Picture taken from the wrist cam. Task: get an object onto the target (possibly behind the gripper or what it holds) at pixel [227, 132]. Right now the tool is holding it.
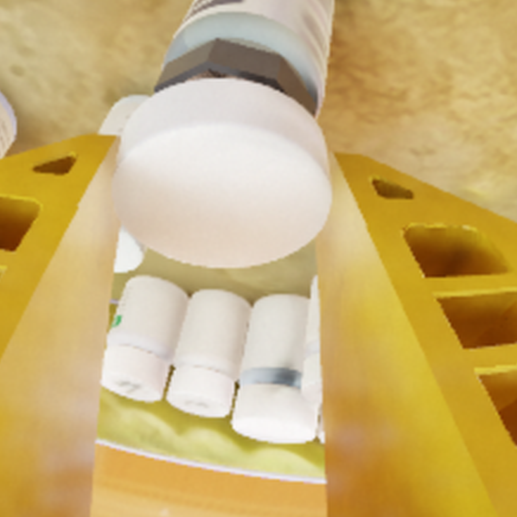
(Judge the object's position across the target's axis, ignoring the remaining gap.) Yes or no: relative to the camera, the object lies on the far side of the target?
Yes
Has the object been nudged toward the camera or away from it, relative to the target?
Away from it
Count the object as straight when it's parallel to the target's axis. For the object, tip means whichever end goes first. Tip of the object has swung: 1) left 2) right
1
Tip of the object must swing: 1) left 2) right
2
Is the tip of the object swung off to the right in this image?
No.
